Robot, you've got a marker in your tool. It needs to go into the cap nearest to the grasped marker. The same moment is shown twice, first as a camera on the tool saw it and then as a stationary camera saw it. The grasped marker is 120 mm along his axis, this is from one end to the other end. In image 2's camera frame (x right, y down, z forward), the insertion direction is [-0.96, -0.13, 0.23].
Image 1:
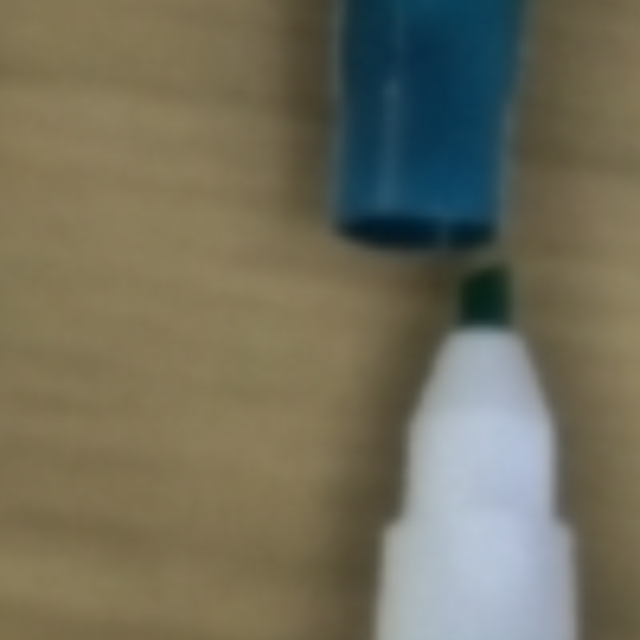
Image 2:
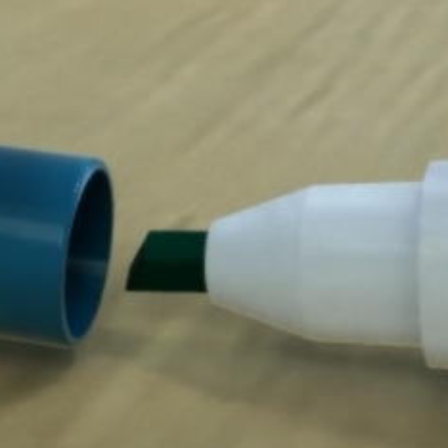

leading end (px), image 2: (123, 267)
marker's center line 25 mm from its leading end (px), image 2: (438, 271)
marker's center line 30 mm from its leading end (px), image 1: (480, 598)

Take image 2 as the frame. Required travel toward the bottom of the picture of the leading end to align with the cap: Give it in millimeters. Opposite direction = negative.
-1

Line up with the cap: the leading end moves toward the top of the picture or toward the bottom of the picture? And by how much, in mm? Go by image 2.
up, 1 mm
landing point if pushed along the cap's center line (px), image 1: (490, 249)
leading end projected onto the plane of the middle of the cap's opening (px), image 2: (112, 266)

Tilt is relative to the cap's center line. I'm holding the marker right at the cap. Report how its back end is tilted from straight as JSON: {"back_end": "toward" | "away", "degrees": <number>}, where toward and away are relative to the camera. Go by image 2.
{"back_end": "toward", "degrees": 2}

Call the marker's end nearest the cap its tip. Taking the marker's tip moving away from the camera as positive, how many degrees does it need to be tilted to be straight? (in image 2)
-2°
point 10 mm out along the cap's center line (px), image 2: (217, 272)

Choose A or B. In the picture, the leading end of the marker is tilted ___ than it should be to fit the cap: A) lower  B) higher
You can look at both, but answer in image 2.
A
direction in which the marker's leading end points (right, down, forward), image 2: [-0.96, 0.00, 0.26]
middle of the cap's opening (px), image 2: (88, 253)

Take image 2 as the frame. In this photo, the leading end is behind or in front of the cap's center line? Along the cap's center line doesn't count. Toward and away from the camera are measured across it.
behind

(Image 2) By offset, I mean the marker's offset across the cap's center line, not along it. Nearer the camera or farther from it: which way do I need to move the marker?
Nearer the camera.
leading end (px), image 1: (490, 260)
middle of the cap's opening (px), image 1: (416, 233)

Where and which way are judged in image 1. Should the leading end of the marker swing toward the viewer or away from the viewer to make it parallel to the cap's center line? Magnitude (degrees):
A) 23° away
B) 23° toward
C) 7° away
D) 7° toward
D

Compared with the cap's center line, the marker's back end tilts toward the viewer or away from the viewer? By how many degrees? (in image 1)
toward, 7°
